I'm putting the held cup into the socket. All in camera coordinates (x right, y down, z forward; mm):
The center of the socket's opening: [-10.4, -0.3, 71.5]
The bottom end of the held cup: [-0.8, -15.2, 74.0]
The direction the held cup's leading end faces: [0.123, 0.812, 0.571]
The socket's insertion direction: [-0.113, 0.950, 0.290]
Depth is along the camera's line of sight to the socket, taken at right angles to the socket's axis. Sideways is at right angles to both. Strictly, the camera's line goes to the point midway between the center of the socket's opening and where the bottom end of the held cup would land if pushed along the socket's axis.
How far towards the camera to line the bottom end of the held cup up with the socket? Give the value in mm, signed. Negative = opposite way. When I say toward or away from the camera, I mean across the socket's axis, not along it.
6
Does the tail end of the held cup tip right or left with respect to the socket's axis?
Left
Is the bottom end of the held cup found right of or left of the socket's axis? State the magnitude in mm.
Right, 8 mm
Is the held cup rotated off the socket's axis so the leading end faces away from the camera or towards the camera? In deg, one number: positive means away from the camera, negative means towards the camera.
17.8
